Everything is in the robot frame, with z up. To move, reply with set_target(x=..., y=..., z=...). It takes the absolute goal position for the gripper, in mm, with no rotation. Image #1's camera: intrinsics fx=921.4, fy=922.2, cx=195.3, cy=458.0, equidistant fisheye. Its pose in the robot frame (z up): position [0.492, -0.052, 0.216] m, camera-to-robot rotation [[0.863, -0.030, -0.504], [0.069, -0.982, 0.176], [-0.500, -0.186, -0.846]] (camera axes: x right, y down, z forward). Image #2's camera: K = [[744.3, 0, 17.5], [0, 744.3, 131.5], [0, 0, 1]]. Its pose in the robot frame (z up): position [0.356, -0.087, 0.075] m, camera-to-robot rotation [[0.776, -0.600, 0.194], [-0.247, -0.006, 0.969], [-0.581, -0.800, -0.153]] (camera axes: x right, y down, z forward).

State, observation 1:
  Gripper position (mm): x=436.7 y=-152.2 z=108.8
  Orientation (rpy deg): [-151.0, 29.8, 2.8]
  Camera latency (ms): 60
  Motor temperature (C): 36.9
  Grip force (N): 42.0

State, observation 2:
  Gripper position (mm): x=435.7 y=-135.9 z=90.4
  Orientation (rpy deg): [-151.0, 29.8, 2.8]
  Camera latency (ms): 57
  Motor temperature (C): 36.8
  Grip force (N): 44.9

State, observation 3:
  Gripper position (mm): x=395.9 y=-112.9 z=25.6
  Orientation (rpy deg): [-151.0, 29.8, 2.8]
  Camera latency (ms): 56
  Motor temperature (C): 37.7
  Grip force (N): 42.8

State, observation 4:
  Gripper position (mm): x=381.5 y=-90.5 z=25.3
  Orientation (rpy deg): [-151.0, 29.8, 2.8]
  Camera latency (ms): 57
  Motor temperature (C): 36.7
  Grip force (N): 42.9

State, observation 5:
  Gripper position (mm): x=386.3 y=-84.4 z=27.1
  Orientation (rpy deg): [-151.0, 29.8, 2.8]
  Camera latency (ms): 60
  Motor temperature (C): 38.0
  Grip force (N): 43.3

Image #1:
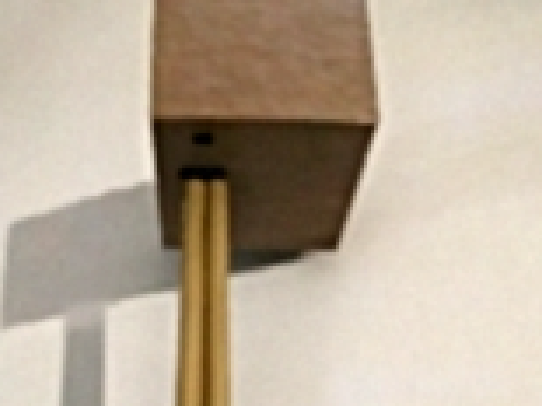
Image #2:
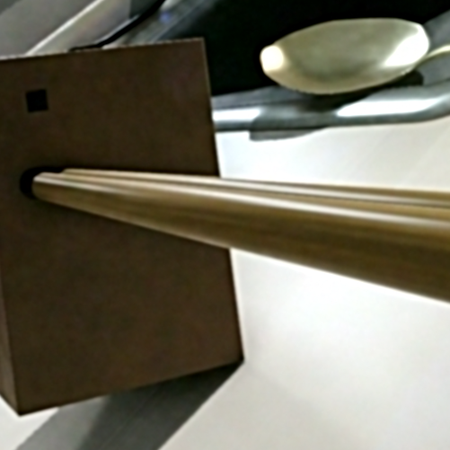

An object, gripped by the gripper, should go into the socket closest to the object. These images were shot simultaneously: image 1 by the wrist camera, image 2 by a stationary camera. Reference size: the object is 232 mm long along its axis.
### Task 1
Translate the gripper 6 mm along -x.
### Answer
set_target(x=380.3, y=-84.4, z=27.1)
